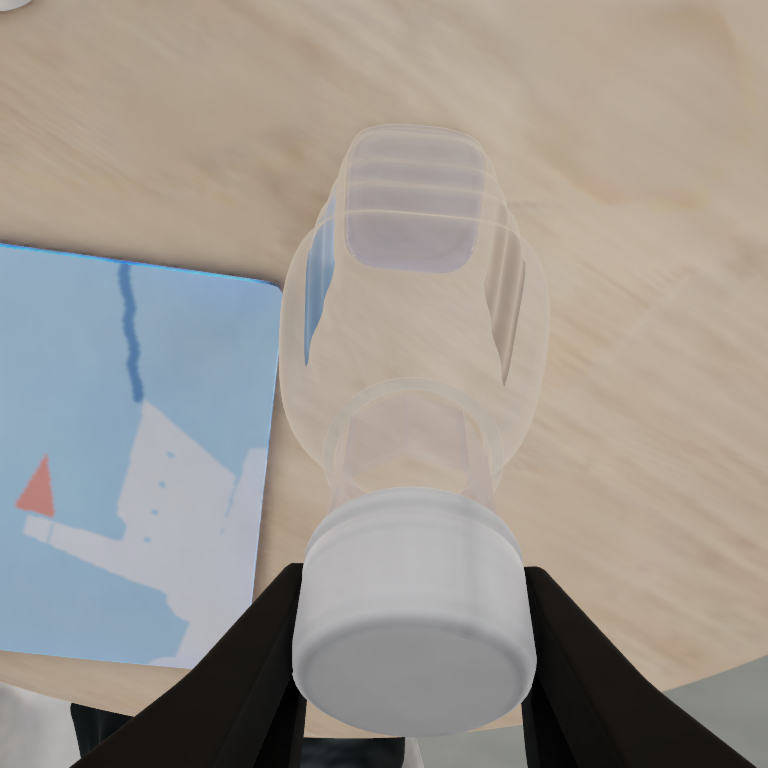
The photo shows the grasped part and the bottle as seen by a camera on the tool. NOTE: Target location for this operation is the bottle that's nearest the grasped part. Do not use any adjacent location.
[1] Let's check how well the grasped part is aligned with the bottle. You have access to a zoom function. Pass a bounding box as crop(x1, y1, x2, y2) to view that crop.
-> crop(200, 368, 600, 768)
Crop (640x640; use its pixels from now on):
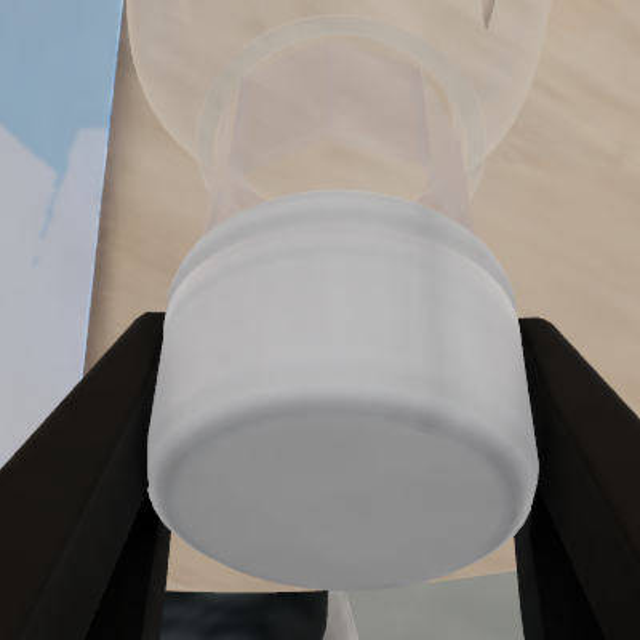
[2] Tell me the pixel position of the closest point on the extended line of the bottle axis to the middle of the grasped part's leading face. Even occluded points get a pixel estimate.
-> x=336, y=277
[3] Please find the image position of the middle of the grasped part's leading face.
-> x=341, y=292
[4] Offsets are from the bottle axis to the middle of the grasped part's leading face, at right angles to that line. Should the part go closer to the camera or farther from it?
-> Closer
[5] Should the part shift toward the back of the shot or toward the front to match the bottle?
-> Toward the front
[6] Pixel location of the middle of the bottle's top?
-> x=336, y=241
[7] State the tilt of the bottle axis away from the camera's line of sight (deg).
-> 39°
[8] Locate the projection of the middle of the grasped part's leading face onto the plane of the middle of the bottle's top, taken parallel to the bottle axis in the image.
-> x=341, y=256
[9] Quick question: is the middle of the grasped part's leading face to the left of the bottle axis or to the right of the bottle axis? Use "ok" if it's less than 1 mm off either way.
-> ok
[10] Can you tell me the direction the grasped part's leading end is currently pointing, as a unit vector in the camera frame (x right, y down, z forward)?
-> [0.04, -0.63, 0.78]
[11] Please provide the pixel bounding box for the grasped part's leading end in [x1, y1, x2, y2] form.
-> [179, 179, 506, 387]
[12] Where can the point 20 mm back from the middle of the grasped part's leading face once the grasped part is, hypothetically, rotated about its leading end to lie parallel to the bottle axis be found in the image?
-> x=341, y=460
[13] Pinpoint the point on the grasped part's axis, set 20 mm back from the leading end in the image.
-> x=339, y=489
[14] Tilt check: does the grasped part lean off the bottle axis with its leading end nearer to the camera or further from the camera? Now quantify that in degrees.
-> Nearer, 11°
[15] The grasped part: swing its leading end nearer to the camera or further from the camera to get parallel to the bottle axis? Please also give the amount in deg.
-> Further, 11°
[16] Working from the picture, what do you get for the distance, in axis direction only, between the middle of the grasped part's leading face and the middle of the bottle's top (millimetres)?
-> 5.4 mm
